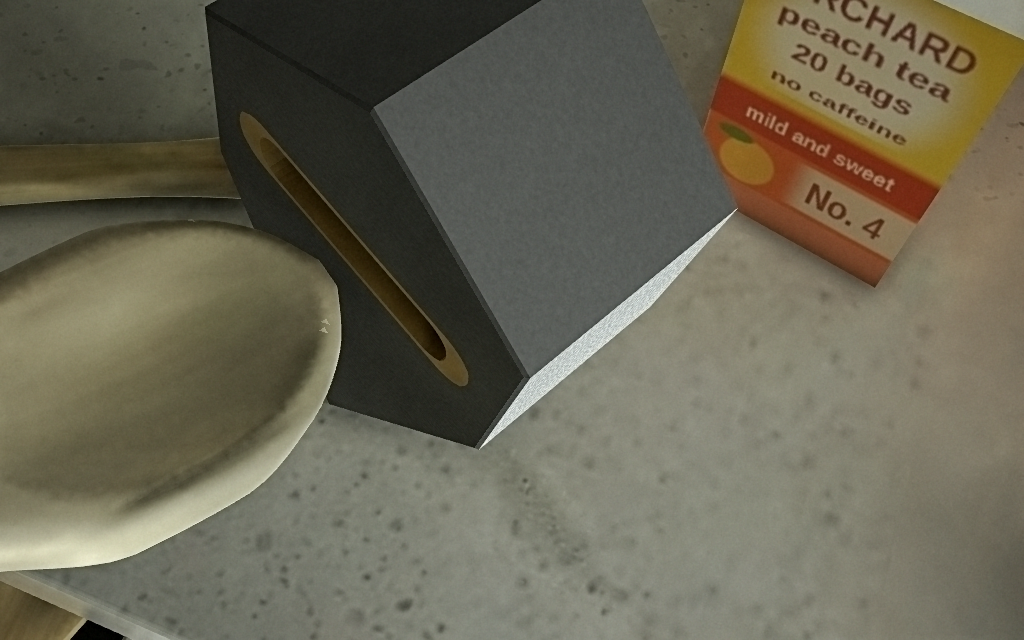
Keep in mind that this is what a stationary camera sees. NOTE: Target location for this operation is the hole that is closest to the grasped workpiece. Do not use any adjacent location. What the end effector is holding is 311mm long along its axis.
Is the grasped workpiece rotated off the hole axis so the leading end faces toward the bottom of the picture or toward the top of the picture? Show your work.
Leading end at (328, 276)
50 mm back along its center line: (73, 407)
If it were straight, that would be at (94, 441)
The difference has a component of 38.8 px toward the top of the picture
At about 6.05 px/mm, that's 38.8 / 6.05 = 6.4 mm
Its rear end leans asin(6.4 / 50) = 7° that way, so its leading end points toward the bottom of the picture
Answer: down
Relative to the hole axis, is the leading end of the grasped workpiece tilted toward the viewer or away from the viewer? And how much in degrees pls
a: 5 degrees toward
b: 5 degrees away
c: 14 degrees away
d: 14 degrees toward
b
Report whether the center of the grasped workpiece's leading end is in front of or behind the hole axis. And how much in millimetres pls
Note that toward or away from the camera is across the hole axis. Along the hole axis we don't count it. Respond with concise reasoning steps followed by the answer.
Leading end at (328, 276), hole at (350, 248)
Gap along the axis ≈ 6.5 mm
Pushed straight in, it lands at (355, 257)
Its miss has a component of 1.8 px away from the viewer
Scale that way ≈ 1.57 px/mm
Offset = 1.8 / 1.57 = 1.1 mm
Answer: 1.1 mm behind
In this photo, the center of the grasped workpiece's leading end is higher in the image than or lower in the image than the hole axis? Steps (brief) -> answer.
Leading end at (328, 276), hole at (350, 248)
Gap along the axis ≈ 6.5 mm
Pushed straight in, it lands at (355, 257)
Its miss has a component of 10.1 px toward the bottom of the picture
Scale that way ≈ 5.33 px/mm
Offset = 10.1 / 5.33 = 1.9 mm
Answer: lower
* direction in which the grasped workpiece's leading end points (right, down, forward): [0.76, -0.45, 0.47]
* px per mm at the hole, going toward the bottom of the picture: 5.4
